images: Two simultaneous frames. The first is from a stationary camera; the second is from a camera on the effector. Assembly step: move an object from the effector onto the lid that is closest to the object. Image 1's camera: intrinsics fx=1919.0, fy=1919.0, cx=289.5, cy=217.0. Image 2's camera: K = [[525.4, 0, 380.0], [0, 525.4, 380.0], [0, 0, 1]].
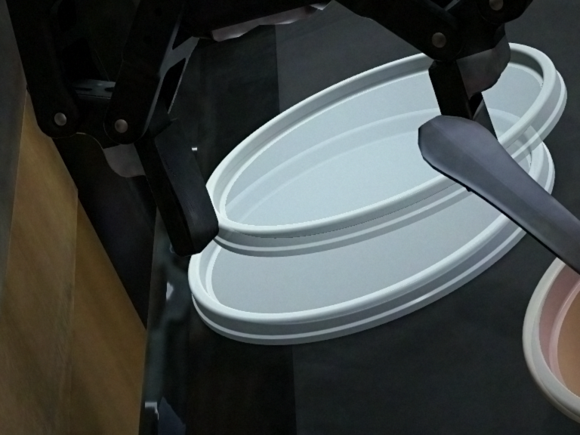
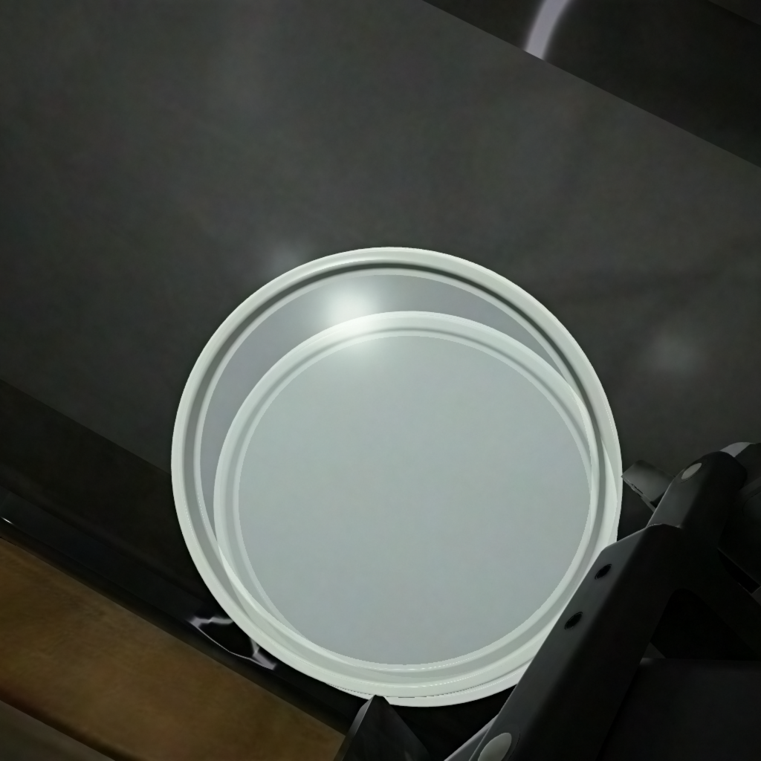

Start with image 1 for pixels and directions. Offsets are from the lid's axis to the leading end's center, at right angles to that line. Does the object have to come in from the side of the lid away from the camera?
Yes

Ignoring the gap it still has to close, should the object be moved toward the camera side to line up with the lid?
Yes

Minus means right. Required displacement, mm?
13 mm

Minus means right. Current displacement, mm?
-13 mm

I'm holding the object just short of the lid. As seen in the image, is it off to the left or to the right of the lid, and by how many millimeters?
To the right, 13 mm

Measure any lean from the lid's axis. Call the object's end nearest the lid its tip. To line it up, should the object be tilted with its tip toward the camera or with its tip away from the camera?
Tilt it 4° with its tip away from the camera.

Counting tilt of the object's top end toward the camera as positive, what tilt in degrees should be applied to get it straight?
4°
